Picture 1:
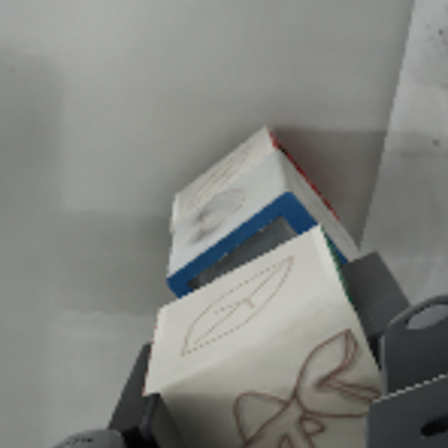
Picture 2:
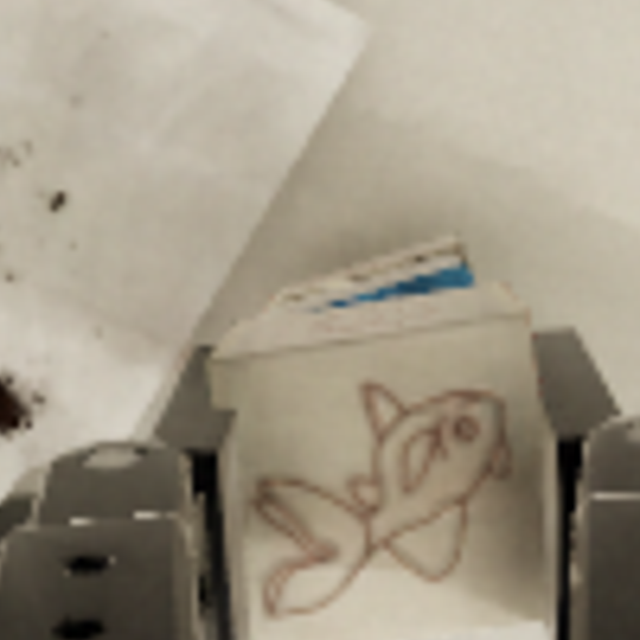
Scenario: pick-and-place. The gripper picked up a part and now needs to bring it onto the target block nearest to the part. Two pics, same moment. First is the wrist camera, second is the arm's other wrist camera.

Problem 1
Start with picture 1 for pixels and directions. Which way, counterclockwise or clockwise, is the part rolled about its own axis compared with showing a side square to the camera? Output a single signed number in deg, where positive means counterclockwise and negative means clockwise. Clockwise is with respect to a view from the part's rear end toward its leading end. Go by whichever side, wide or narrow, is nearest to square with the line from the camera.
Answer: 20.8
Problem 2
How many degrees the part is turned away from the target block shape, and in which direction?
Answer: 8.4° clockwise
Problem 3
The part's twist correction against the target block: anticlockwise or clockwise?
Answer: The twist correction is anticlockwise.
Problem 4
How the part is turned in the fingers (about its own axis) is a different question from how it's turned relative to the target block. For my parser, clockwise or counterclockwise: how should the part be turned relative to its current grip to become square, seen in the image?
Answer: clockwise
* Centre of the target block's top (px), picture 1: (273, 292)
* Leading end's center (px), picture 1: (281, 336)
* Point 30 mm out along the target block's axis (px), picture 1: (286, 370)
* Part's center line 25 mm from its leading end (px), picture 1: (292, 413)
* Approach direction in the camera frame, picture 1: [-0.01, -0.10, 1.00]
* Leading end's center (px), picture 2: (388, 431)
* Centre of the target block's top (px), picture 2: (389, 407)
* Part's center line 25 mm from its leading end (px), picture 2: (390, 482)
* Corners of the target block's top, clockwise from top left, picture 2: (239, 330), (470, 259), (536, 482), (308, 549)
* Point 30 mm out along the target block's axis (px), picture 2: (389, 453)
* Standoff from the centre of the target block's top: 17.9 mm
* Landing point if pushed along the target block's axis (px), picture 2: (388, 405)
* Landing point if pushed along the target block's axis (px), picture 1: (273, 293)
